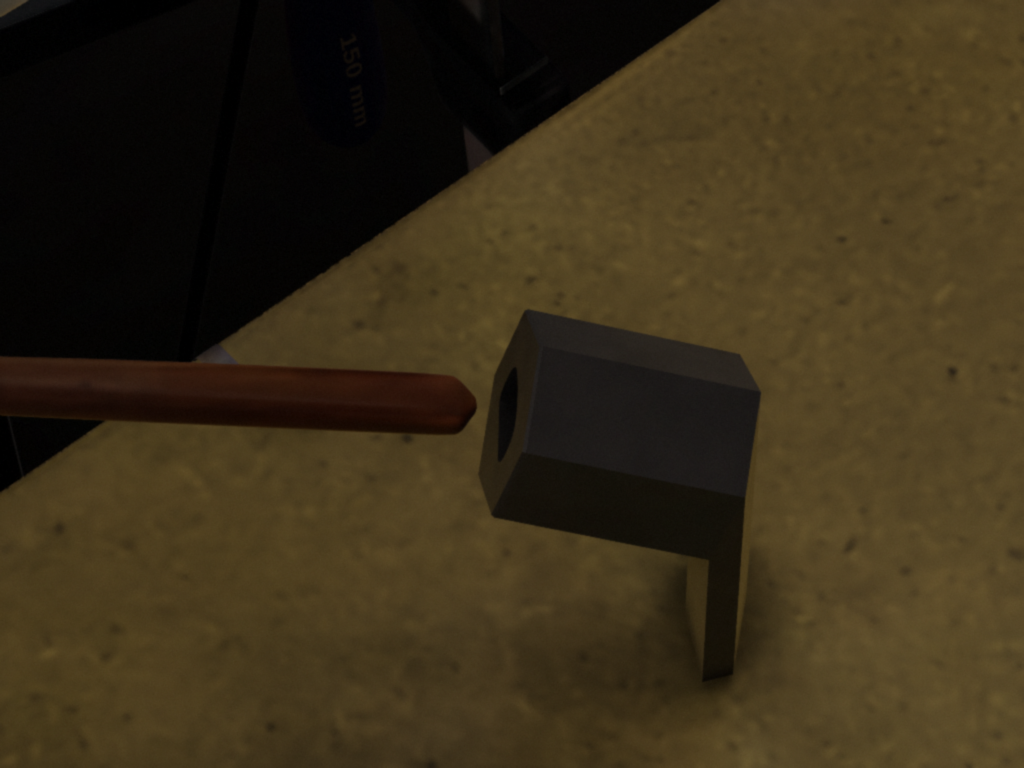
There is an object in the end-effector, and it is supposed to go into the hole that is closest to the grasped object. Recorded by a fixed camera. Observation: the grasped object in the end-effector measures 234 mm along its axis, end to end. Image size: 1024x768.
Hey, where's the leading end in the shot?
(475, 405)
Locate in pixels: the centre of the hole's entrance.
(508, 412)
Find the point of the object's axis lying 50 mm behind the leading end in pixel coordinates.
(194, 393)
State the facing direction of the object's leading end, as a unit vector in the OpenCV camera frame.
[0.96, 0.05, 0.26]
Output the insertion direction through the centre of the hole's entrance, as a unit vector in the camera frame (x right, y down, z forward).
[0.96, 0.20, 0.21]
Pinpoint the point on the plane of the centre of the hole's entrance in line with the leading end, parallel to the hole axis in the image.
(507, 412)
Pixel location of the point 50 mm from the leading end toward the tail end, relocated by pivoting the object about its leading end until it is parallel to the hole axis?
(197, 348)
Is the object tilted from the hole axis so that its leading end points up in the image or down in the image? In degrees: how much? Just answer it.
up, 9°
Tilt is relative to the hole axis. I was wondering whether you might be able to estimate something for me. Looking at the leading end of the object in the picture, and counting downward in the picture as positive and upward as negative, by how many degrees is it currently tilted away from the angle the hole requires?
-9°
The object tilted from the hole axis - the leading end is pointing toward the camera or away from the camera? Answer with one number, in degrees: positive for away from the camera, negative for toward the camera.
3
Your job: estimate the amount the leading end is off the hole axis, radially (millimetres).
0 mm
